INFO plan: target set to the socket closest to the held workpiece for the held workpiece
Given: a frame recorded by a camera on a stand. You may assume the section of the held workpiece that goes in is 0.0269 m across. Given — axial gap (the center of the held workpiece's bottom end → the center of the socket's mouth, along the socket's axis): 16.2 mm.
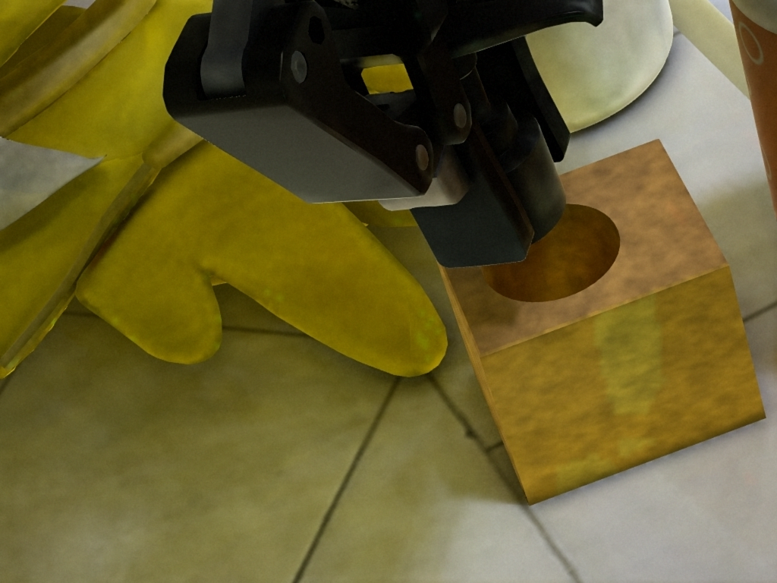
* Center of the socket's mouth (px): (550, 252)
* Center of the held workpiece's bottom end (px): (508, 213)
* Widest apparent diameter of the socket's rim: 142 px
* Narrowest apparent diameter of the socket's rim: 93 px
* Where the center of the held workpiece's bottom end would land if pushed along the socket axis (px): (525, 266)
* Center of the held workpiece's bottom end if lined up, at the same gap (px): (534, 198)

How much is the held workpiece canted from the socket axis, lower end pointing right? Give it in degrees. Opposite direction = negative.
4

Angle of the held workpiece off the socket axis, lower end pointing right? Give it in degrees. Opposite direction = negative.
4

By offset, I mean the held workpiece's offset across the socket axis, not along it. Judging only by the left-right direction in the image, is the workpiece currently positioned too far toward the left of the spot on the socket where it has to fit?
Yes

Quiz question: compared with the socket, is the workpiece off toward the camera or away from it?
Toward it

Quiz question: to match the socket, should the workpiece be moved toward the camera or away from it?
Away from it
